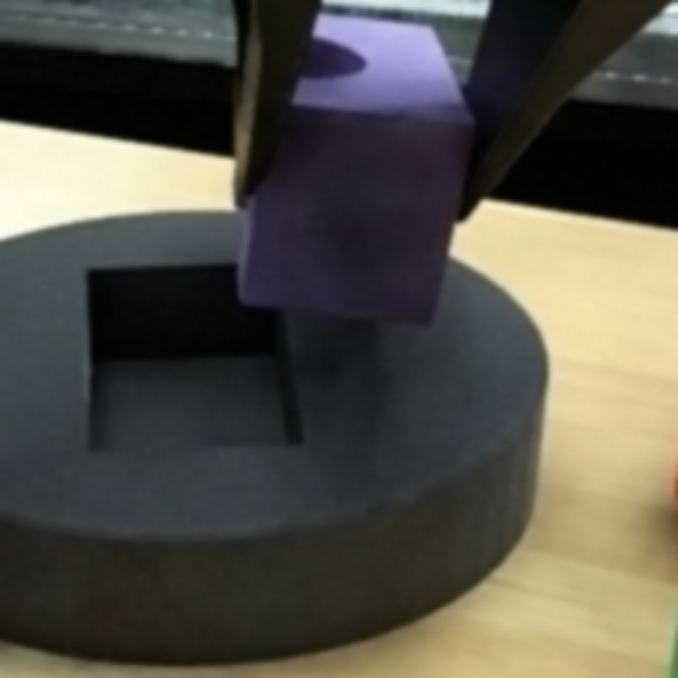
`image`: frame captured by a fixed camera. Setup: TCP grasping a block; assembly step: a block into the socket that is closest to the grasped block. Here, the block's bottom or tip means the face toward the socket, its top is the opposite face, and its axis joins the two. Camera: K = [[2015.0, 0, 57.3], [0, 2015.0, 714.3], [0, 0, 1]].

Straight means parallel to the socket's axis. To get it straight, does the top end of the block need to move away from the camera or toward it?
Toward
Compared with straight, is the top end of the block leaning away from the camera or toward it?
Away
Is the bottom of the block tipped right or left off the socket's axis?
left
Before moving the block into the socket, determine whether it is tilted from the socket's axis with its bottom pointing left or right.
left
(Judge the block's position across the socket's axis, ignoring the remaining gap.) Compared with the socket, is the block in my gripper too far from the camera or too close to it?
It's too far from the camera.
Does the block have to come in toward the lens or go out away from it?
in
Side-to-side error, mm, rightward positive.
27.3 mm
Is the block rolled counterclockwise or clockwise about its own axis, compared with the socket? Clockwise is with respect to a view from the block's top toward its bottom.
clockwise
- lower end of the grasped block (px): [325, 250]
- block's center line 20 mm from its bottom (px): [342, 150]
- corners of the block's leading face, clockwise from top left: [231, 183], [398, 203], [434, 328], [239, 305]
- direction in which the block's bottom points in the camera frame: [-0.10, 0.85, 0.52]
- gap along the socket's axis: 14.6 mm
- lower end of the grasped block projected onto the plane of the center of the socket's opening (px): [322, 317]
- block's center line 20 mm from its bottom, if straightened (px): [328, 153]
